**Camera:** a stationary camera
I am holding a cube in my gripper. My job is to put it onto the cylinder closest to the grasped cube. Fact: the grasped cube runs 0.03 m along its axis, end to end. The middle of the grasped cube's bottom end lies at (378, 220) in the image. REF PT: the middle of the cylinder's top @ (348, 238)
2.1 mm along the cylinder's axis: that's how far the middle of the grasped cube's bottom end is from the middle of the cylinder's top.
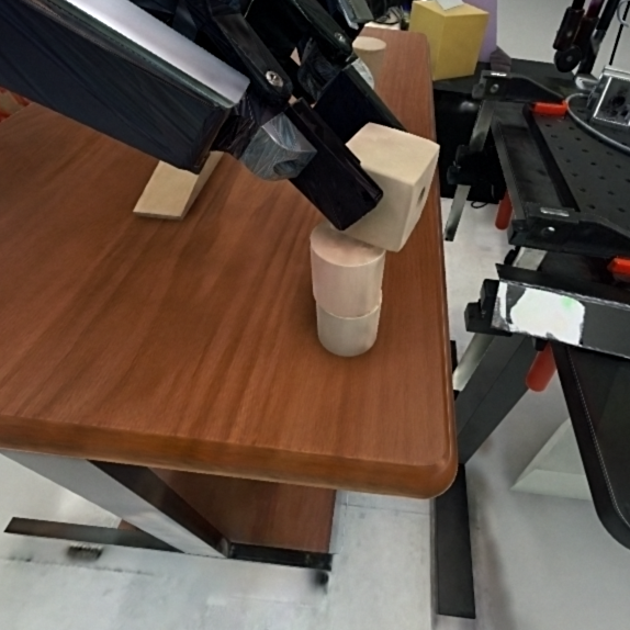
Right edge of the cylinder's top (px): (387, 242)
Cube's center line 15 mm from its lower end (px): (383, 187)
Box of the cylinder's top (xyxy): [309, 215, 386, 265]
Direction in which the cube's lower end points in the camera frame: [-0.11, 0.64, 0.76]
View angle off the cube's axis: 52°
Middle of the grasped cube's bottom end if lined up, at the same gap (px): (349, 234)
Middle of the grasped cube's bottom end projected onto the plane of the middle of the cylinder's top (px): (377, 225)
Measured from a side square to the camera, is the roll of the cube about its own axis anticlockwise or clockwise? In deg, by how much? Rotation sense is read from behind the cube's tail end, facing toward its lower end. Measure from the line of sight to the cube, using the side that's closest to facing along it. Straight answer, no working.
Clockwise, 16°
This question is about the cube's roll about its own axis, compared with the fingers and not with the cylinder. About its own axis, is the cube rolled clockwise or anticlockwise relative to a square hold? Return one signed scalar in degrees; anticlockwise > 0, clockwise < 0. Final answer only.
0
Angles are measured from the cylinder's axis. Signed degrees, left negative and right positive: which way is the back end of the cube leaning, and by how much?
+2°
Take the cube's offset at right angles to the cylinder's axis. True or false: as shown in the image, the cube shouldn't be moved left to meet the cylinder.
False
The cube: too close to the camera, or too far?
Too far
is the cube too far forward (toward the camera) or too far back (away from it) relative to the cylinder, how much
too far back, 9.9 mm
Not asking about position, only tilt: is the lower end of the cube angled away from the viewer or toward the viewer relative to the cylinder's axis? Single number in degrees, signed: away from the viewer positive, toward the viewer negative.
1
